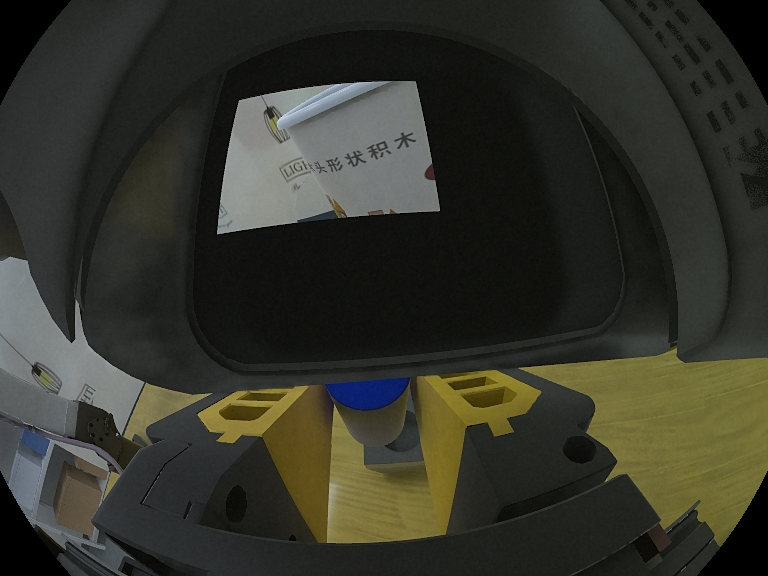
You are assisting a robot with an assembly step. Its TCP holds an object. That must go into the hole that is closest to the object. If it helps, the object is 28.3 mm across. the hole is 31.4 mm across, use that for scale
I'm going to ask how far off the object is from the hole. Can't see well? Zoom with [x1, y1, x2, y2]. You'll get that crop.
[300, 350, 460, 510]
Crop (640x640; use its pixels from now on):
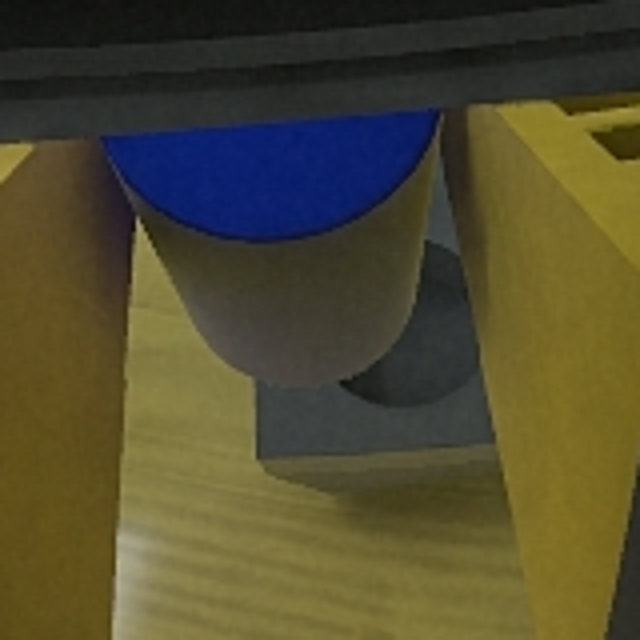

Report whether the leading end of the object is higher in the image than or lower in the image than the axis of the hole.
lower

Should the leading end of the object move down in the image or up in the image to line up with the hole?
up

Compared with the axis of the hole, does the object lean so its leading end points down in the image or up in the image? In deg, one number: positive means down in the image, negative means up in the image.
0

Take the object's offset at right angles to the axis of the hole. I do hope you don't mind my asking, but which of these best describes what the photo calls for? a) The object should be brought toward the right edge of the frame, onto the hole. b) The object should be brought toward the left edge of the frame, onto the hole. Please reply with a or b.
a

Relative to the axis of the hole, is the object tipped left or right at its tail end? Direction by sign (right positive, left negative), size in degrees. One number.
0

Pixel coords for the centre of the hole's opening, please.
(401, 320)

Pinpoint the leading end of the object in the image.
(300, 278)

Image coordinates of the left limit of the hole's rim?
(310, 321)

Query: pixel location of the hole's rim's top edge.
(399, 236)

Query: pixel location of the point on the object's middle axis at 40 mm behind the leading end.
(280, 156)

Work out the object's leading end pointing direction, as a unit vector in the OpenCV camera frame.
[0.02, 0.67, 0.74]

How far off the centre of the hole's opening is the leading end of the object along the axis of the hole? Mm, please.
Hard to tell from nearly end-on: probably 57 to 79 mm. A look from the side would settle it.

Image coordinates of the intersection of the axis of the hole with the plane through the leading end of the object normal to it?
(414, 203)

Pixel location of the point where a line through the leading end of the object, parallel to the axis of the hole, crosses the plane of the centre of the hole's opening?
(319, 375)
